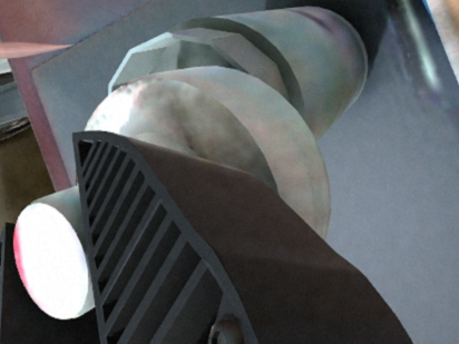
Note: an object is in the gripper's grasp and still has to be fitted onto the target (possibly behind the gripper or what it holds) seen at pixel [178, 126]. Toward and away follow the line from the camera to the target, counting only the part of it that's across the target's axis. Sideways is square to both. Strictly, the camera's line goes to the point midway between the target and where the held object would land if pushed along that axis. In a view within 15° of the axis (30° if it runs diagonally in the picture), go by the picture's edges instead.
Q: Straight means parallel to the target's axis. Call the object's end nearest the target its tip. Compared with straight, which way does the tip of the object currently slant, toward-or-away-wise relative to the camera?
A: Toward the camera

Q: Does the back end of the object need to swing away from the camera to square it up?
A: No

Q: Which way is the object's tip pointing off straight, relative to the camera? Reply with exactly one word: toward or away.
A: toward

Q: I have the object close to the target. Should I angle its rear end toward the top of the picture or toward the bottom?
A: Bottom

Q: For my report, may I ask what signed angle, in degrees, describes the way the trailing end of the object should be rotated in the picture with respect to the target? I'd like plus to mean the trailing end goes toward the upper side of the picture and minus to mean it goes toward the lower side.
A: -6.7°

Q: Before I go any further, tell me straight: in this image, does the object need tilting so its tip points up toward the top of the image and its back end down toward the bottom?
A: Yes

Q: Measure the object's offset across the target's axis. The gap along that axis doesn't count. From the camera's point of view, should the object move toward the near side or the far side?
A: Toward the far side.

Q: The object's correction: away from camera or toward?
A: Away from the camera.

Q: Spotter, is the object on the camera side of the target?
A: Yes

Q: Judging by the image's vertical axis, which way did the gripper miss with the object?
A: Down
